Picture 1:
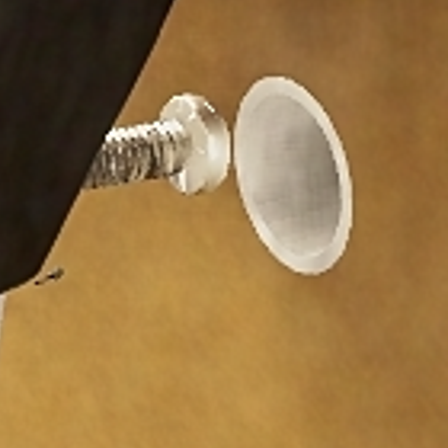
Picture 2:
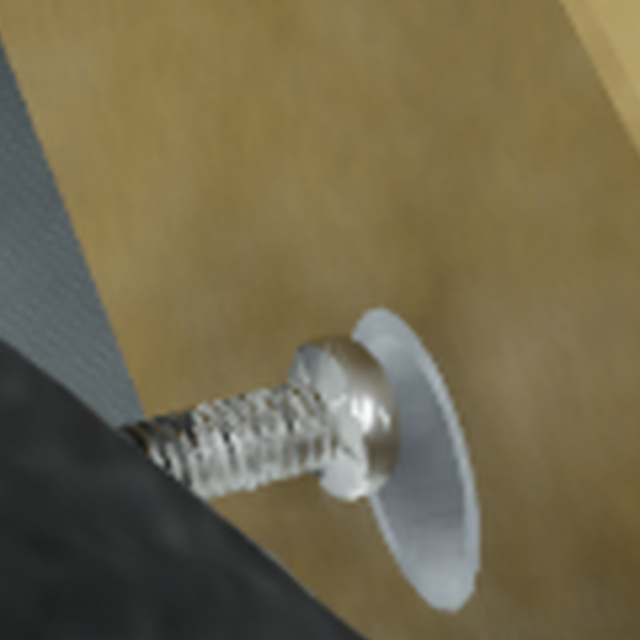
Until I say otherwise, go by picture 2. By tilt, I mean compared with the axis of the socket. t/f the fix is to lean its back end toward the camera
false

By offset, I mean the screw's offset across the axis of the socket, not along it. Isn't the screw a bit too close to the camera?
Yes

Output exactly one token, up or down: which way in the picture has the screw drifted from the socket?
up

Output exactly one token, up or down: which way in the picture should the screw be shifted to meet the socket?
down

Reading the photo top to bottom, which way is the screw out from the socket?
Toward the top
